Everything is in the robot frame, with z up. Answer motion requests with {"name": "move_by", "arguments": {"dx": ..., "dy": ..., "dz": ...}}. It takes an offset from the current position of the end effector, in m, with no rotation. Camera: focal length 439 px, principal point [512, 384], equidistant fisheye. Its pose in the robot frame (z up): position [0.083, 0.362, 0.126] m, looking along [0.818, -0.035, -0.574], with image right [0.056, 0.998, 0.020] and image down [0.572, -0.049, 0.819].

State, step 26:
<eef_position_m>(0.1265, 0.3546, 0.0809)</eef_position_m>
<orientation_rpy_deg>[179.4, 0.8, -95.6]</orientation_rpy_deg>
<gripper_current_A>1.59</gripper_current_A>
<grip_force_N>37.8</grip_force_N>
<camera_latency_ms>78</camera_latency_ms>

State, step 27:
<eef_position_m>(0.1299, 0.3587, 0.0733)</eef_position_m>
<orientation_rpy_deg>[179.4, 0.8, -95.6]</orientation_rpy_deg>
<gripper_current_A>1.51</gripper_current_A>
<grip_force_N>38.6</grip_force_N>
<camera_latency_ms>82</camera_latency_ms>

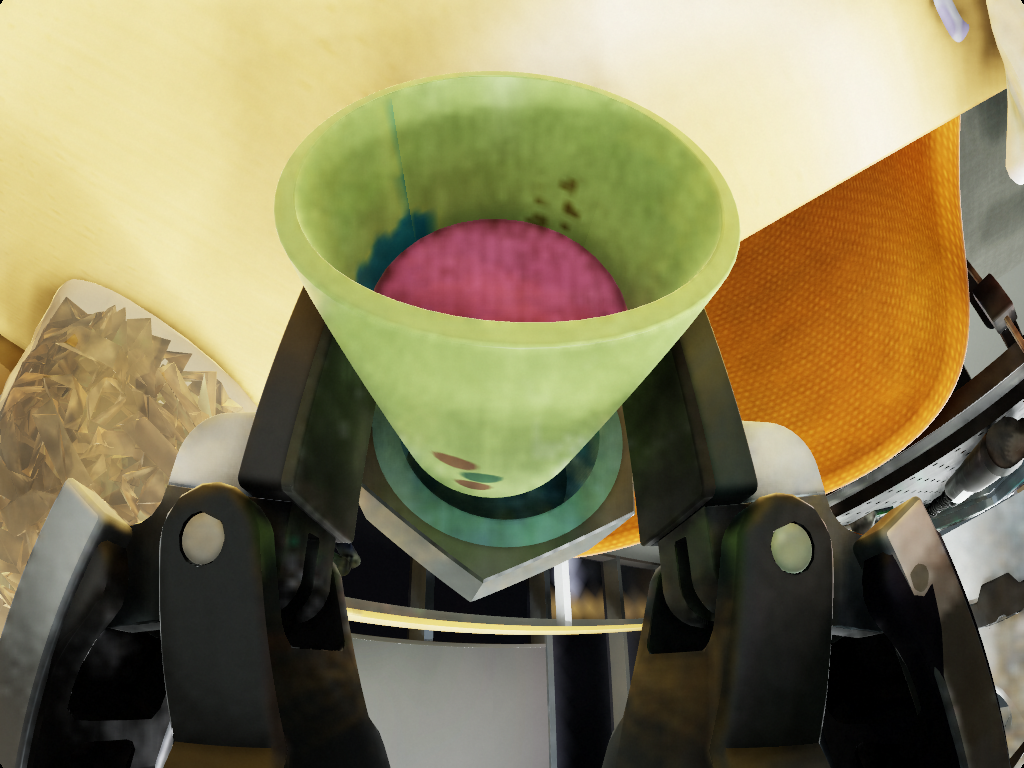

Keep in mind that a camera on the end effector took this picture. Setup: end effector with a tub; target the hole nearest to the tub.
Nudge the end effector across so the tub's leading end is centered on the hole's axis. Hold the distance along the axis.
{"name": "move_by", "arguments": {"dx": 0.0005, "dy": 0.0022, "dz": 0.0010}}
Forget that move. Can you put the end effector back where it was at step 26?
{"name": "move_by", "arguments": {"dx": -0.0034, "dy": -0.0041, "dz": 0.0076}}
